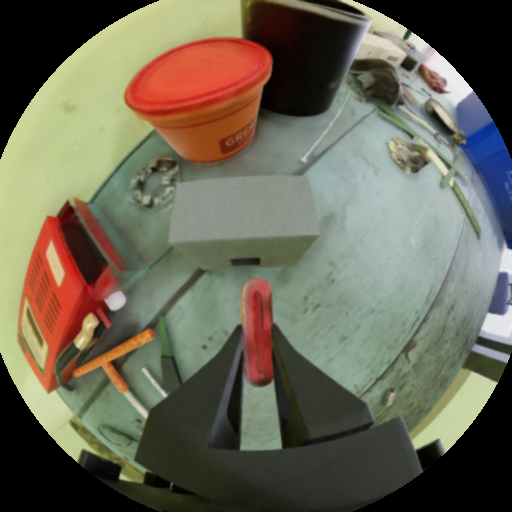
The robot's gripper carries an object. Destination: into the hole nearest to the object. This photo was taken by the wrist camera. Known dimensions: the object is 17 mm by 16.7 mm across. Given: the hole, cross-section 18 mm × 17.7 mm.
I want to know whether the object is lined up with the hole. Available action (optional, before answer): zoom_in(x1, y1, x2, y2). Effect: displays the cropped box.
zoom_in(180, 230, 340, 390)
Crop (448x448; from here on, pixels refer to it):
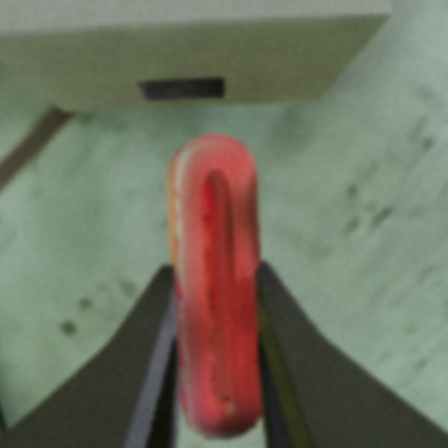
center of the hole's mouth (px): x=183, y=89
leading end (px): x=208, y=137
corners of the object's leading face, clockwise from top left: x=181, y=140, x=189, y=134, x=238, y=133, x=224, y=139
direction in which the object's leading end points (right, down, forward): [-0.04, -0.98, 0.19]
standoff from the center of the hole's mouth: 0.0101 m
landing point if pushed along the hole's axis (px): x=206, y=91
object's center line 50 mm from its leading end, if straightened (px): x=219, y=370
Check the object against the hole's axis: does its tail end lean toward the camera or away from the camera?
away
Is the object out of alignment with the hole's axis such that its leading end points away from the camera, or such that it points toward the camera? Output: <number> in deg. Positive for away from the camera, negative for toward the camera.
-5
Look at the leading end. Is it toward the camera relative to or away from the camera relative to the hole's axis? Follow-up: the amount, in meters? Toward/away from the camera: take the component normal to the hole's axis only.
Hard to tell from this view: probably between 0.0030 m toward and 0.0070 m away. A closer look or another angle would help.
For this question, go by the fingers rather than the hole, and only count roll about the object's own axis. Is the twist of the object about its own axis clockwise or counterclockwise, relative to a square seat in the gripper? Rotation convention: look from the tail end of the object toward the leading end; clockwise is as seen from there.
clockwise
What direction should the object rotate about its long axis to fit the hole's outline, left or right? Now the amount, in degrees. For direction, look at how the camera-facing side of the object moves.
left, 9°
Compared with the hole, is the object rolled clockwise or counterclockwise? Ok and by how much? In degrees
clockwise, 9°
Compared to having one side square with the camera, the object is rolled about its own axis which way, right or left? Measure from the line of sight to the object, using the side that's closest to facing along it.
right
